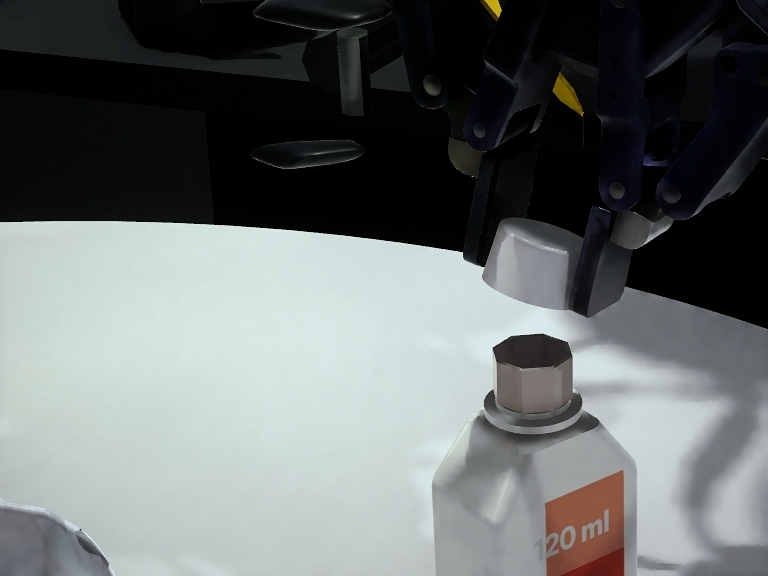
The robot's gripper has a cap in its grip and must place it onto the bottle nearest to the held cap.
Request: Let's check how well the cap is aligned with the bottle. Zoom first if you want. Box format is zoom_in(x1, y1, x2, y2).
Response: zoom_in(400, 200, 630, 430)
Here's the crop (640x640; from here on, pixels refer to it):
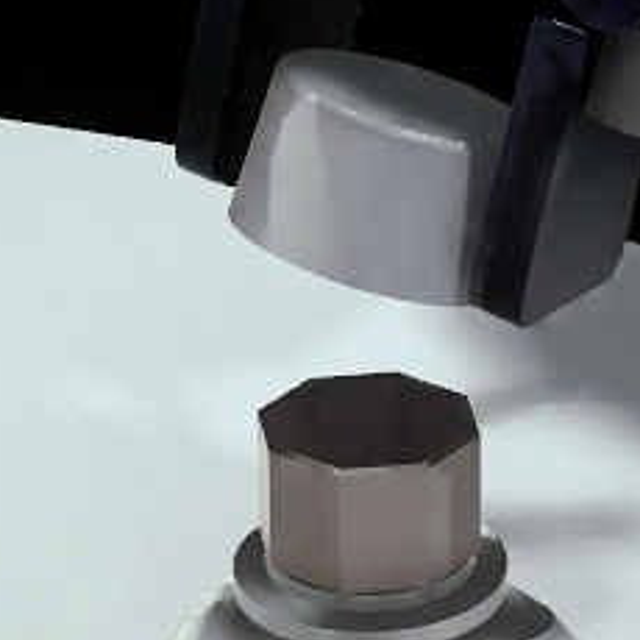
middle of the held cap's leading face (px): [362, 251]
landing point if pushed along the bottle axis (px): [365, 420]
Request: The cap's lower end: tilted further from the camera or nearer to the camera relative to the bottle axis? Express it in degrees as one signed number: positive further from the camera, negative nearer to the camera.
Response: -11
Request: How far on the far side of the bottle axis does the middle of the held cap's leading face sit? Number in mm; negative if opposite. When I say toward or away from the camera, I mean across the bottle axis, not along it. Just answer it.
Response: 0
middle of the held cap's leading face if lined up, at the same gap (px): [364, 253]
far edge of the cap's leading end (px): [353, 212]
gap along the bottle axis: 21 mm
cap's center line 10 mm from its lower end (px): [389, 165]
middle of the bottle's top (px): [367, 422]
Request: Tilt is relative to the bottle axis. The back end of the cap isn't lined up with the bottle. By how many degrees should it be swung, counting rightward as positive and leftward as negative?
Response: -18°
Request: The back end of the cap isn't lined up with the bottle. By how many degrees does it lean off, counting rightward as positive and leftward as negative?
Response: +18°
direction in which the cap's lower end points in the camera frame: [-0.27, 0.92, 0.27]
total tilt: 21°
